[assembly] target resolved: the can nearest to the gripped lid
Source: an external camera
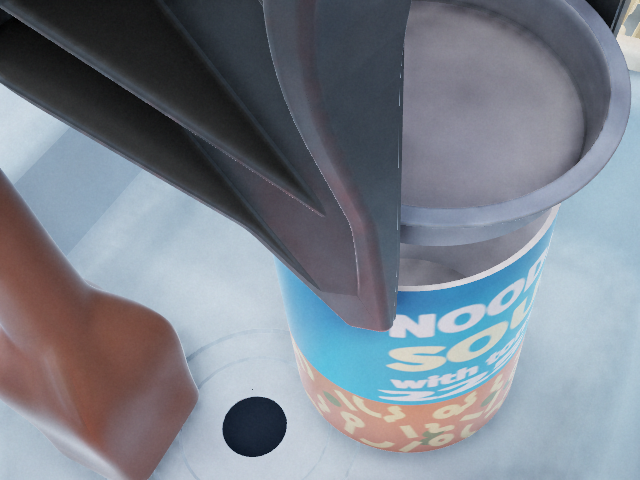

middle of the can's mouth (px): (407, 163)
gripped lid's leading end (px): (424, 110)
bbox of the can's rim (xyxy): [262, 66, 559, 285]
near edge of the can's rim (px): (403, 287)
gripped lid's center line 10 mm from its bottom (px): (431, 71)
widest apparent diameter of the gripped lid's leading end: 323 px
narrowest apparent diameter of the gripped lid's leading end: 241 px
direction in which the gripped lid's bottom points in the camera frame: [0.01, 0.53, 0.85]
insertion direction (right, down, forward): [0.08, 0.59, 0.80]
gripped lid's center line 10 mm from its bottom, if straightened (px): (426, 68)
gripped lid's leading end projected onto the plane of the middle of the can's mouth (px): (422, 169)

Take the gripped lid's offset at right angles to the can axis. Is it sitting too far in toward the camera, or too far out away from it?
Too far in toward the camera

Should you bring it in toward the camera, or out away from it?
Out away from it

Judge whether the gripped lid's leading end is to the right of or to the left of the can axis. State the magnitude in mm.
right, 3 mm

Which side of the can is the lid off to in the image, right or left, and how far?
Right, 3 mm

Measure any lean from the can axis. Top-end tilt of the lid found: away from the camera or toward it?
The top end is tilted 4° toward the camera.
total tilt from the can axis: 6°
